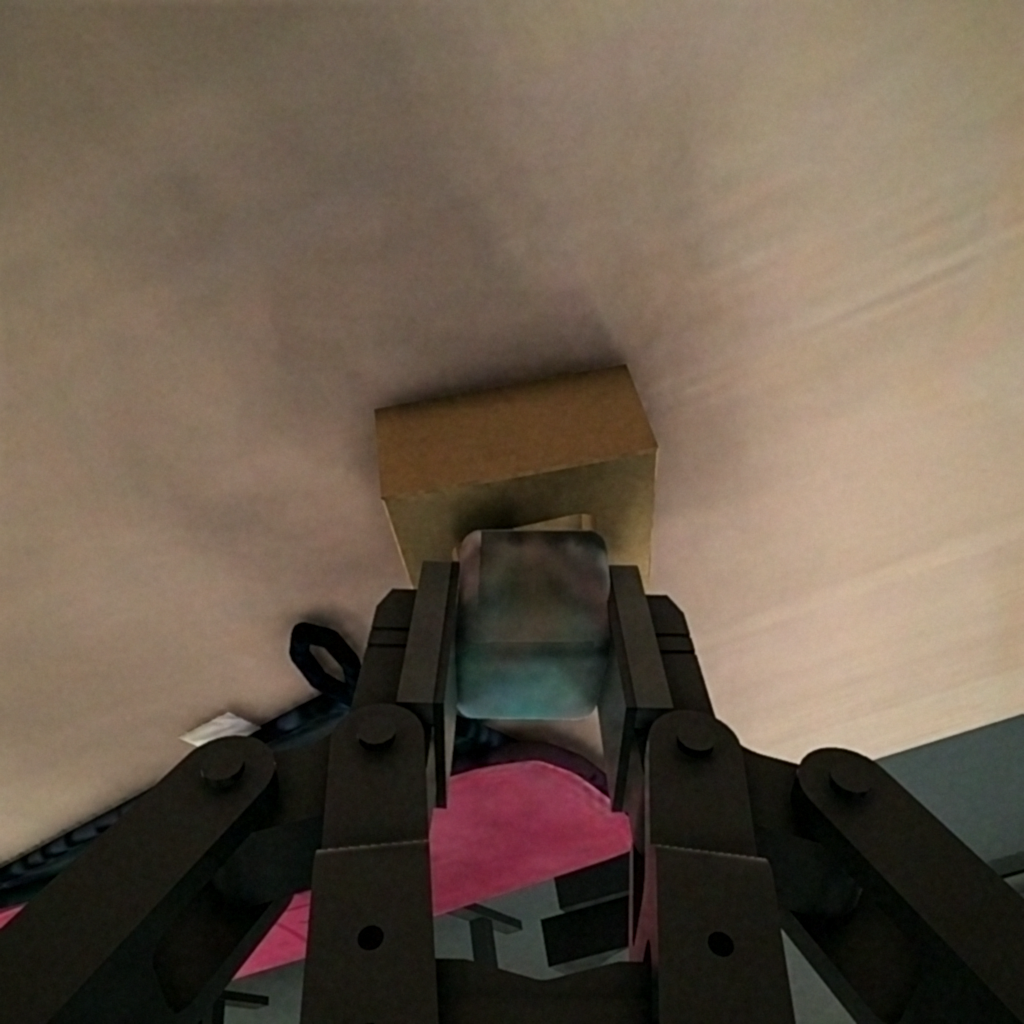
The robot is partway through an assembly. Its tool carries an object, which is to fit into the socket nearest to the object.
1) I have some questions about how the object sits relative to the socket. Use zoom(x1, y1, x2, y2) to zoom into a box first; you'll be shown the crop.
zoom(290, 420, 720, 850)
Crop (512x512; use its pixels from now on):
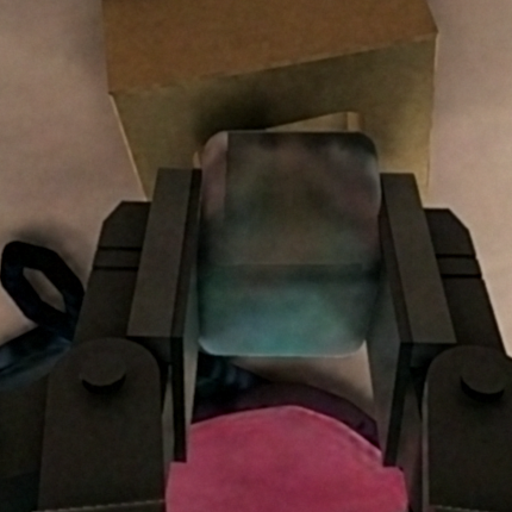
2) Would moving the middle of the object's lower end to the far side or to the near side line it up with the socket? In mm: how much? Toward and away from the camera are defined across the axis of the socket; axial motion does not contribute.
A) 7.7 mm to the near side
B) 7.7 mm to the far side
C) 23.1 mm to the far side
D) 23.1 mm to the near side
B
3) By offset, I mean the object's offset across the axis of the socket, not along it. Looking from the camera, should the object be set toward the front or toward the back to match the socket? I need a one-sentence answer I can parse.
It should be set toward the back.
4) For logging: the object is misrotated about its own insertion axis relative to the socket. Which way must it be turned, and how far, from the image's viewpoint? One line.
counterclockwise 8 degrees
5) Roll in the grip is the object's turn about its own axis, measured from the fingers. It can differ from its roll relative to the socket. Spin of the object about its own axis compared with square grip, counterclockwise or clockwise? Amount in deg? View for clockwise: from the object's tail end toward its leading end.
Clockwise, 1°
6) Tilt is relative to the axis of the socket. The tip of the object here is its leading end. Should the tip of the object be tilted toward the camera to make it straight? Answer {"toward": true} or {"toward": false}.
{"toward": true}
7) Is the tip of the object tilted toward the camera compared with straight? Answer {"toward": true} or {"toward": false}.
{"toward": false}
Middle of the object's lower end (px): (285, 174)
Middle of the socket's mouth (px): (283, 179)
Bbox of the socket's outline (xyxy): [187, 108, 367, 242]
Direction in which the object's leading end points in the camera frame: [0.01, -0.76, 0.65]
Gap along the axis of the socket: 4.6 mm
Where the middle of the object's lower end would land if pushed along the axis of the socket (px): (280, 151)
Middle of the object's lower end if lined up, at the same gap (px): (288, 202)
